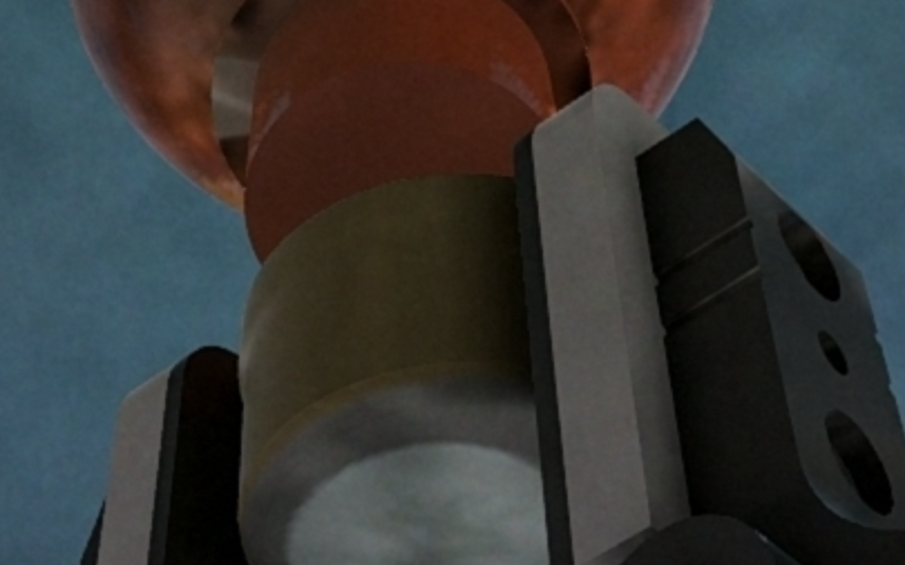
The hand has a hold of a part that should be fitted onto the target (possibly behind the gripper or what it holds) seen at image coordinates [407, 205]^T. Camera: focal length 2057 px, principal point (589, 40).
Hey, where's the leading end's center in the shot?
(461, 331)
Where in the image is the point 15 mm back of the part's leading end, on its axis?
(466, 499)
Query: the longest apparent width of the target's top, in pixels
325 px
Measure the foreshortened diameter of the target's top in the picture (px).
278 px
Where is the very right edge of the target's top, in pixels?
(570, 194)
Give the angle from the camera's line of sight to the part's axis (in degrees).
46 degrees
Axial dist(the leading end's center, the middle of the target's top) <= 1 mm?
No
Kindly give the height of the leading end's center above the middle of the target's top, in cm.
1.51 cm
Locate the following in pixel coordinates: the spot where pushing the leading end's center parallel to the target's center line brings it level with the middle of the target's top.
(452, 221)
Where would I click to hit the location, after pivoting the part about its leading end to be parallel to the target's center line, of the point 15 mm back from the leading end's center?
(471, 464)
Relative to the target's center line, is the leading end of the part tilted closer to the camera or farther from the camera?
Closer
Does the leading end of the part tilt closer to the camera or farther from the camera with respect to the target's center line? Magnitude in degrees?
Closer, 12 degrees
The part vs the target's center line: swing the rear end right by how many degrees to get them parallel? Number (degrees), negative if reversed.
+2
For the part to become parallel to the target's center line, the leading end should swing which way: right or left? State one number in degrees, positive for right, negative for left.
-2
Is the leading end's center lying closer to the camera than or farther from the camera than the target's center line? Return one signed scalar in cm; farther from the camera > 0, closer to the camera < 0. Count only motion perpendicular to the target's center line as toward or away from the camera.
+0.17
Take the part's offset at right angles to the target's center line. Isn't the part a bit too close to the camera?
No
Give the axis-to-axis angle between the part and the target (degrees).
12 degrees
